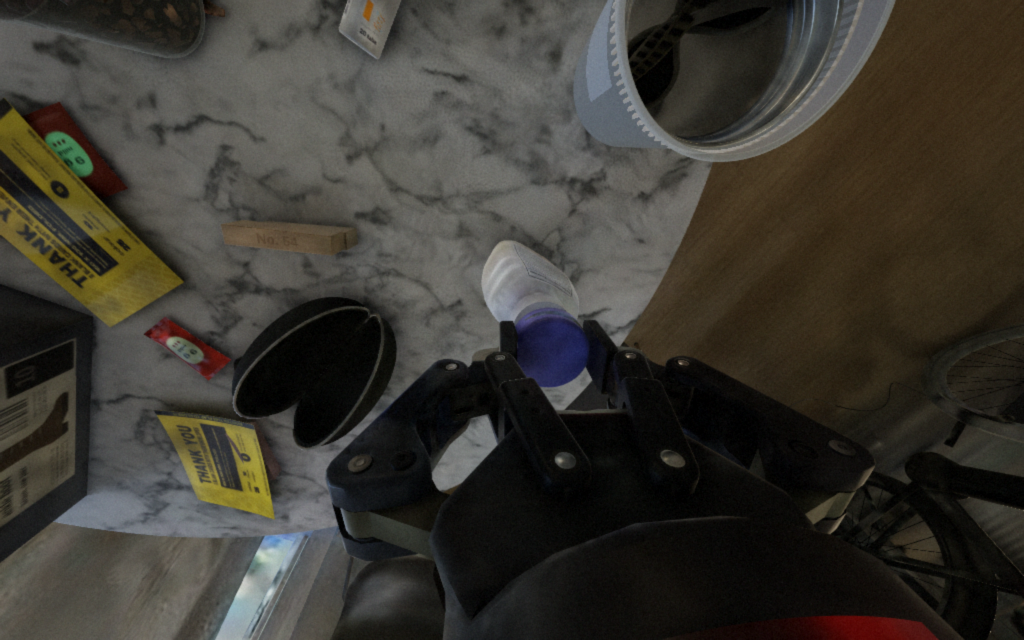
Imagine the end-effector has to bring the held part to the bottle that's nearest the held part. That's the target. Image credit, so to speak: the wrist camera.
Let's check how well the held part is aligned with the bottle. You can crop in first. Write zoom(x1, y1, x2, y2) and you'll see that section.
zoom(470, 270, 590, 390)
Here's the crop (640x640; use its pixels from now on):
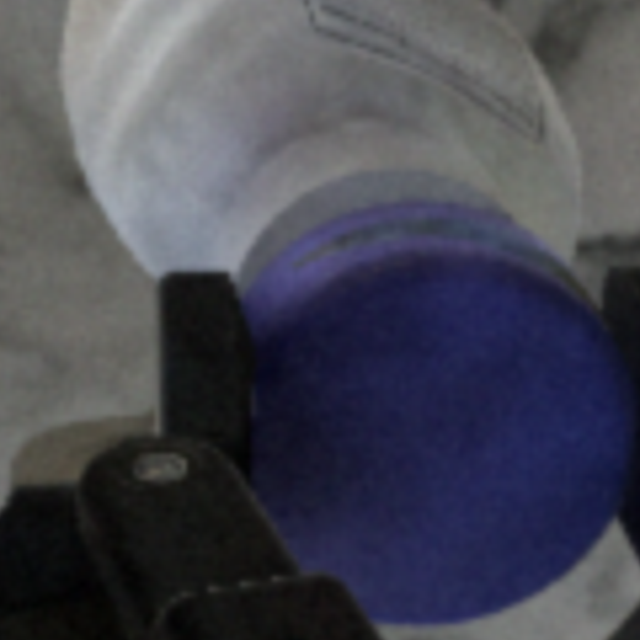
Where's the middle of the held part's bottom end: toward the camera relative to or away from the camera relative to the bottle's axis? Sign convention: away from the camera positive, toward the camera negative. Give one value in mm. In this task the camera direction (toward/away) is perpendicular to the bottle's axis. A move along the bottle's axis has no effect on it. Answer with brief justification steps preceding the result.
Leading end at (410, 383), bottle at (388, 317)
Gap along the axis ≈ 18.0 mm
Pushed straight on, it lands at (383, 305)
Its miss has a component of 12.8 px toward the camera
Scale that way ≈ 8.13 px/mm
Offset = 12.8 / 8.13 = 1.6 mm
Final answer: -1.6
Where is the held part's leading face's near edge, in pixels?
(349, 209)
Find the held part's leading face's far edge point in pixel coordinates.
(466, 541)
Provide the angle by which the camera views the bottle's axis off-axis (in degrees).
28°
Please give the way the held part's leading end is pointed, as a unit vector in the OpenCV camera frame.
[-0.06, -0.41, 0.91]
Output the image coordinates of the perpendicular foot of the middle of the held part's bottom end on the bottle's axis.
(416, 395)
